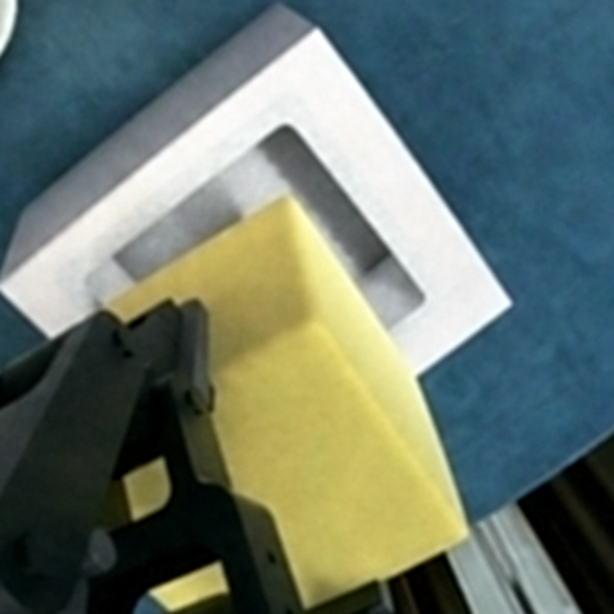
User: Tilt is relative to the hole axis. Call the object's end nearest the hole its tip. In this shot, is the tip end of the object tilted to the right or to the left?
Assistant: It's tilted to the right.
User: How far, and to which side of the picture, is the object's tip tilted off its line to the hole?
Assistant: 7° to the right
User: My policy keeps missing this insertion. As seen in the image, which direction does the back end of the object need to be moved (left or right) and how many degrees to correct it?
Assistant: Right, 7 degrees
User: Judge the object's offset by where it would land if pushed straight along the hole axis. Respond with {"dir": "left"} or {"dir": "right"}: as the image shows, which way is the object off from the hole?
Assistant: {"dir": "left"}
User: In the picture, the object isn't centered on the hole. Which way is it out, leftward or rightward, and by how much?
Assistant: Leftward, 7.5 mm
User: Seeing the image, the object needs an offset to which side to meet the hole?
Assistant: The right
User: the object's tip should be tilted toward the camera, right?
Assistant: yes
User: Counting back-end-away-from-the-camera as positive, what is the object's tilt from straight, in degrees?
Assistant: -4 degrees
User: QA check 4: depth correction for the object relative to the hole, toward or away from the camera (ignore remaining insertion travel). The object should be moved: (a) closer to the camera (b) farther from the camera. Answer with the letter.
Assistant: a
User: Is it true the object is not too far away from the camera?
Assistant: No
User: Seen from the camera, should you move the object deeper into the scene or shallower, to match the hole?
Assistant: Shallower
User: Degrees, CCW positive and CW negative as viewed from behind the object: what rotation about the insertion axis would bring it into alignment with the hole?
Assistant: 4°
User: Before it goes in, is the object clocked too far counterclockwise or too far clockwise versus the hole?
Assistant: clockwise
